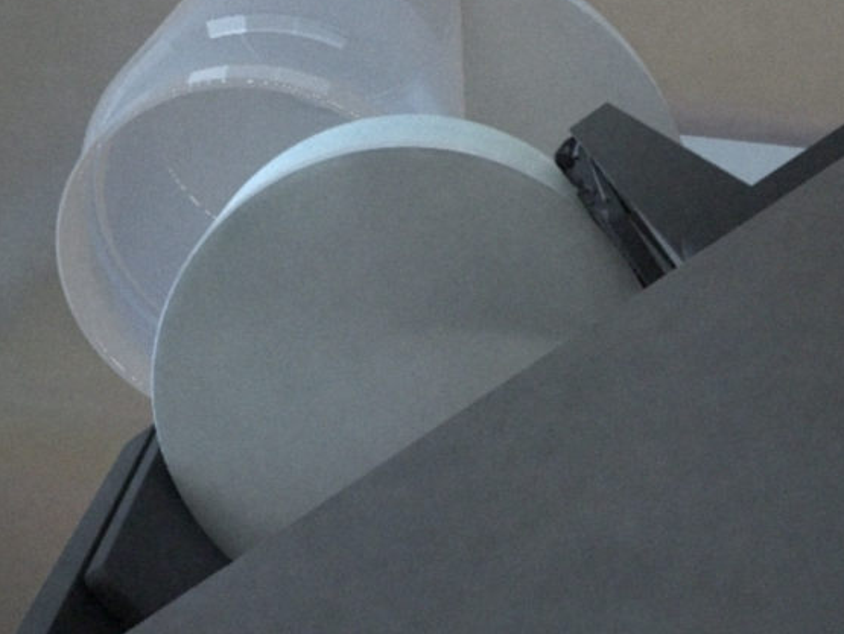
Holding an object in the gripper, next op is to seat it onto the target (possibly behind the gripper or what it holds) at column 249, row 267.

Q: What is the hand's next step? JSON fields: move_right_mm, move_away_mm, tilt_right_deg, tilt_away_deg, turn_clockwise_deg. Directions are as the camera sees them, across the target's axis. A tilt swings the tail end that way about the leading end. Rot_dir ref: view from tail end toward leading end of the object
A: {"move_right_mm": -27.0, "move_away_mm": 0.0, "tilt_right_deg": 2, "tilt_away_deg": 13, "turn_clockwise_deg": 0}
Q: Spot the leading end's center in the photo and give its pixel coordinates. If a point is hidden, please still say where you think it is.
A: (409, 341)
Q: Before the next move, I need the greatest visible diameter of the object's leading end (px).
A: 455
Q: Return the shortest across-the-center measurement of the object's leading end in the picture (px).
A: 430
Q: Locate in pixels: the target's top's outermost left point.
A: (53, 233)
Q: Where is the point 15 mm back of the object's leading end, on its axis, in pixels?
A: (408, 373)
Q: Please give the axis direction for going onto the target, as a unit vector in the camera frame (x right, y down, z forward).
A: [0.09, -0.49, 0.87]
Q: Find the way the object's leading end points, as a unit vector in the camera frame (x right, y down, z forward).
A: [0.08, -0.27, 0.96]
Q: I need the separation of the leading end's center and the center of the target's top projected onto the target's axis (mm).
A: 14.3
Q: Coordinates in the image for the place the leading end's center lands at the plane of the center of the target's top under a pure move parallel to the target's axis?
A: (411, 296)
